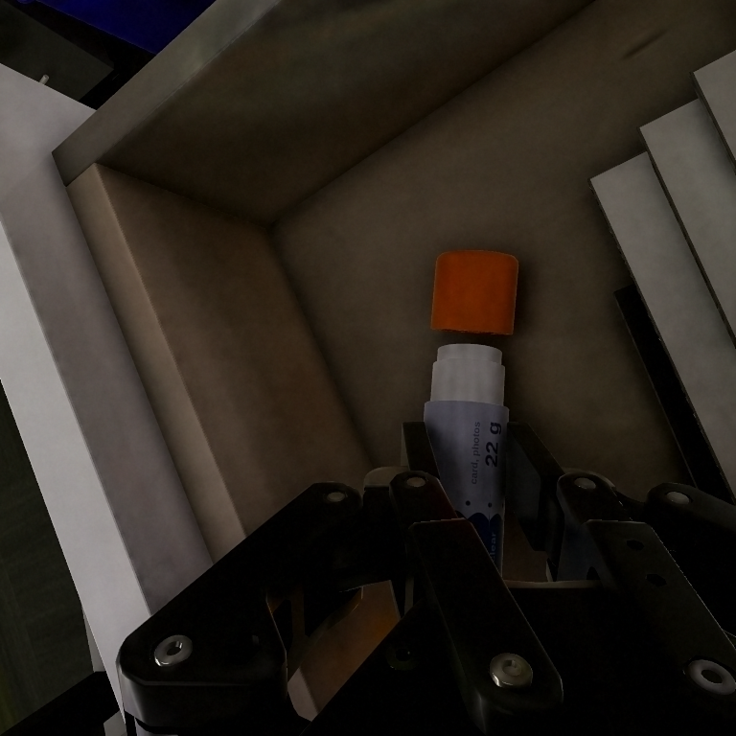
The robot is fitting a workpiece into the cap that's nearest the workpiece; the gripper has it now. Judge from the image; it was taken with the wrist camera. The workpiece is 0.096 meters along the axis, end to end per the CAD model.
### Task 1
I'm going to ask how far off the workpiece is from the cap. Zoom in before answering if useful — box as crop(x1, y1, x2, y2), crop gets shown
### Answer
crop(350, 290, 630, 570)
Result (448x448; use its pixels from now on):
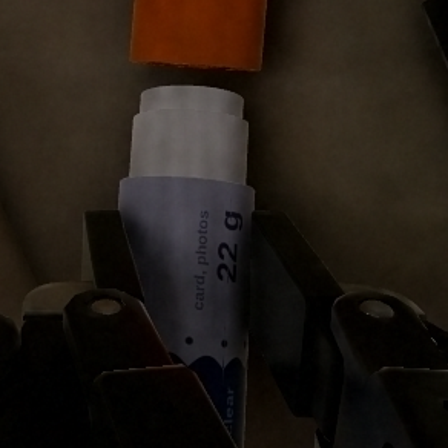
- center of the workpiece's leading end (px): (191, 98)
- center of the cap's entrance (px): (194, 66)
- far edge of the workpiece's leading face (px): (191, 109)
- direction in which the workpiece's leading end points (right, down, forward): [0.09, -0.98, 0.19]
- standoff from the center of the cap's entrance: 6.6 mm
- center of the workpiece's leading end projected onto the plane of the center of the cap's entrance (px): (194, 66)
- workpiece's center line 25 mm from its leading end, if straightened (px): (181, 218)
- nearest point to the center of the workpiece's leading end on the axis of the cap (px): (191, 97)
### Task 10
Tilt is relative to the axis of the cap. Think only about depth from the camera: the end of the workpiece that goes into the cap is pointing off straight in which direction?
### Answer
Away from the camera
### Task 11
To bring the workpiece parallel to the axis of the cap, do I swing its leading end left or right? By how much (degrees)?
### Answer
1° right
